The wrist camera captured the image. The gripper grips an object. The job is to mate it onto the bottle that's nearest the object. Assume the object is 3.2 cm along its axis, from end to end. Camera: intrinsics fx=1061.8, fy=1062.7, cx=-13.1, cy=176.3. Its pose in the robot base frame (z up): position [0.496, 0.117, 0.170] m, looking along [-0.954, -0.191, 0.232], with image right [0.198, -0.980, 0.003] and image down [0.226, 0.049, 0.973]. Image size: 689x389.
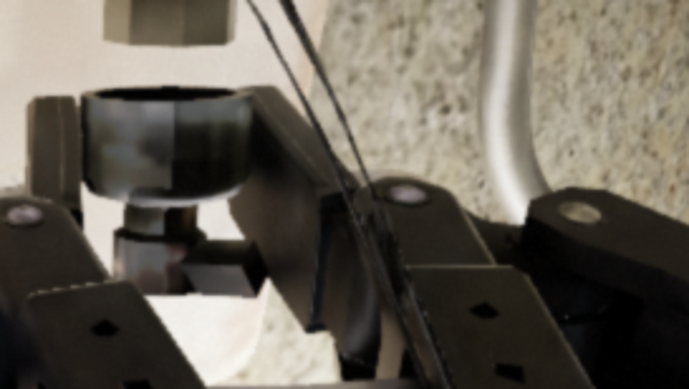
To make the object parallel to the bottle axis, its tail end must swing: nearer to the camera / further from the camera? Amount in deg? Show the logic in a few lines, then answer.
Leading end at (164, 89)
30 mm back along its center line: (157, 282)
If it were straight, that would be at (157, 280)
The difference has a component of 1.8 px nearer to the camera
At about 2.08 px/mm, that's 1.8 / 2.08 = 0.9 mm
Its tail end leans asin(0.9 / 30) = 2° that way, so its leading end points further from the camera
So: Further, 2 deg
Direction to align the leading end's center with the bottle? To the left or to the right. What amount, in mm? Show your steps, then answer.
Leading end at (164, 89), bottle at (169, 40)
Gap along the axis ≈ 7.1 mm
Pushed straight on, it lands at (166, 42)
Its miss has a component of 2.6 px to the left
Scale that way ≈ 6.79 px/mm
Offset = 2.6 / 6.79 = 0.4 mm
So: Right, 0.4 mm
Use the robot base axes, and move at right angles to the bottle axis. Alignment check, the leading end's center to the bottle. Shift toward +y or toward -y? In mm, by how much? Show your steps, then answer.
Move to the right ≈ 0.4 mm, along [0.36, -0.93, 0.00]
Move further from the camera ≈ 2.9 mm, along [-0.93, -0.36, 0.00]
y: 0.4 × -0.93 + 2.9 × -0.36 = -1.4 mm
So: -y, 1.4 mm
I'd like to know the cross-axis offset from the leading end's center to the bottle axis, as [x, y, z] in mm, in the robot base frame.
[-2.6, -1.4, 0.0]
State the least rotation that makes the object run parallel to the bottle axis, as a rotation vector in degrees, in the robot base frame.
[1, -2, 0]
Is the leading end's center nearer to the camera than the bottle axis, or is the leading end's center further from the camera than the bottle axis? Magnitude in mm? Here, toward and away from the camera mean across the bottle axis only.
Hard to tell from this view: probably between 10.0 mm nearer and 5.0 mm further. A closer look or another angle would help.
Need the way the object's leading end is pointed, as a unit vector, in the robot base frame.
[-0.03, -0.01, -1.00]
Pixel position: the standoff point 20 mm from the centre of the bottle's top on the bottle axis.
(164, 169)
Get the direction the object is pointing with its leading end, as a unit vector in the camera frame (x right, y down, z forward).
[0.00, -0.98, -0.20]
